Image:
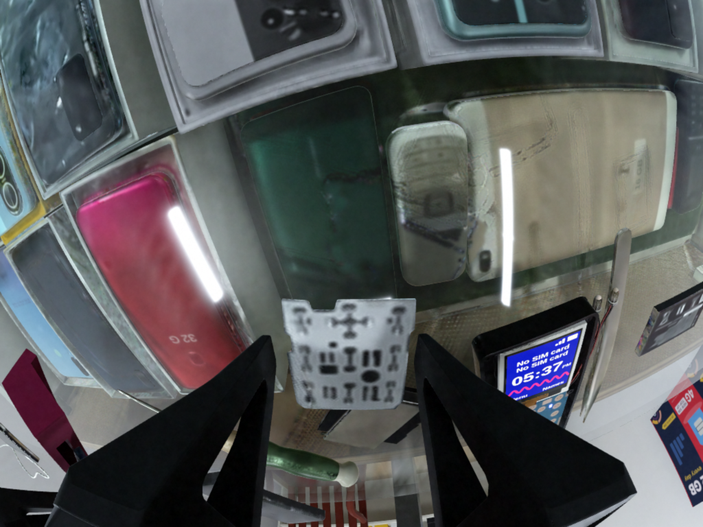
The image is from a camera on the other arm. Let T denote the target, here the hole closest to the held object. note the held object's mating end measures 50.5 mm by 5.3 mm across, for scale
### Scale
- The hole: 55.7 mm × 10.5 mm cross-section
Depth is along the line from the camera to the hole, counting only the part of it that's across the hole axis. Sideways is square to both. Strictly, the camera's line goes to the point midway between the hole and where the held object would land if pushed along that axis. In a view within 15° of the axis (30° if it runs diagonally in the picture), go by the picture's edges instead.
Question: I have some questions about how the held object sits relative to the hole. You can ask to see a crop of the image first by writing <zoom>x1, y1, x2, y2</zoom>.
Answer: <zoom>20, 390, 120, 490</zoom>
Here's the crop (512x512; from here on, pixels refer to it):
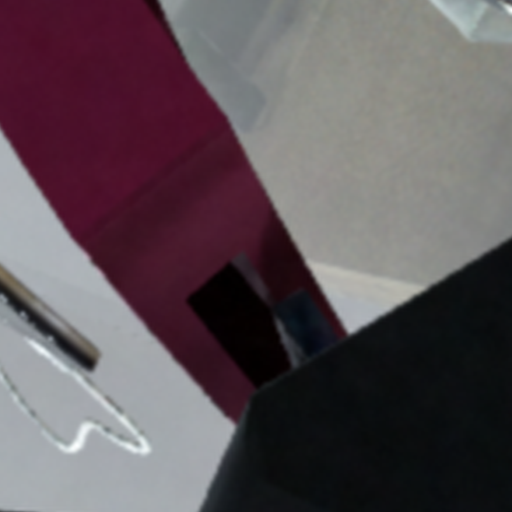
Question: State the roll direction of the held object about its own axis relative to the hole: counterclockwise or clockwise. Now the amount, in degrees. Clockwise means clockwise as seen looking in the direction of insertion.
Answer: clockwise, 6.1°
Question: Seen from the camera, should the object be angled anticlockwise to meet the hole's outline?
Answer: Yes
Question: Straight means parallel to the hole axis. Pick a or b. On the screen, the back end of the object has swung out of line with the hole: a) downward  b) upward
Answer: a
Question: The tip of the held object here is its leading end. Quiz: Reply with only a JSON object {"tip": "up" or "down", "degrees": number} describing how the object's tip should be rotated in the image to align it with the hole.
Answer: {"tip": "down", "degrees": 6.7}
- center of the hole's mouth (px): (265, 346)
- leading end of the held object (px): (306, 357)
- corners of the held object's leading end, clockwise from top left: (265, 300), (298, 280), (341, 405), (314, 422)
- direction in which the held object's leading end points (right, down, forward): [-0.78, -0.60, 0.19]
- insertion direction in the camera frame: [-0.82, -0.56, 0.09]
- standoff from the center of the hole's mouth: 5.0 mm
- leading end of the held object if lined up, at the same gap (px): (289, 374)
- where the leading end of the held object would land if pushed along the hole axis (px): (282, 329)
